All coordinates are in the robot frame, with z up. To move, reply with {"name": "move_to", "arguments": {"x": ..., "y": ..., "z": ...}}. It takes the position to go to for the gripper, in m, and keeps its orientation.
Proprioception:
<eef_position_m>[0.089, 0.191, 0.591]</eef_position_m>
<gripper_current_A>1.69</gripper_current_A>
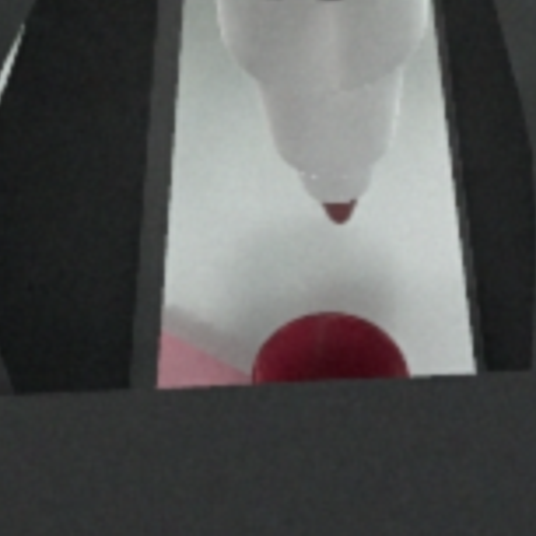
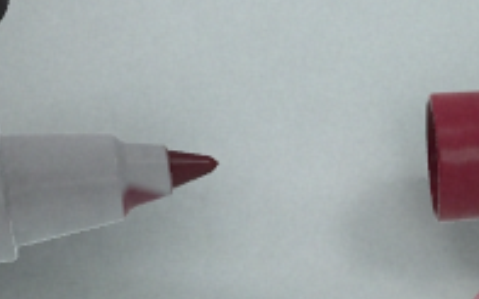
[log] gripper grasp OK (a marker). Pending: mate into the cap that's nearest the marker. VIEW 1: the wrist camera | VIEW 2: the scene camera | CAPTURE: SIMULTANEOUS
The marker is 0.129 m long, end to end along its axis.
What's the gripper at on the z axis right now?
0.591
